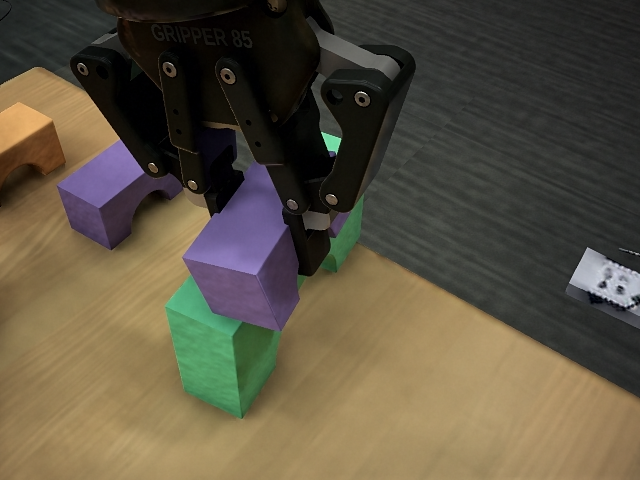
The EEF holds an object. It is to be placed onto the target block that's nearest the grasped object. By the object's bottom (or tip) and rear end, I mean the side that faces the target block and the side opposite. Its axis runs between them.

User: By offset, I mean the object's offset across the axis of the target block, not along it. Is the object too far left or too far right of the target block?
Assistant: right
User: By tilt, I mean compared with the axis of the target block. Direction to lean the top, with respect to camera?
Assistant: Toward the camera.
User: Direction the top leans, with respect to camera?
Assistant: Away from the camera.
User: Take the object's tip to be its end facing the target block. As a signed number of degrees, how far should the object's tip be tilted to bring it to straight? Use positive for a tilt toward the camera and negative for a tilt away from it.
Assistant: -2°
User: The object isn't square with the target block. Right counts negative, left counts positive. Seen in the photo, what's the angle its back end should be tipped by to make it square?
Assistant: -14°
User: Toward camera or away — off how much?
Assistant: 39 mm toward the camera.
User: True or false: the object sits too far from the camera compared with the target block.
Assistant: False
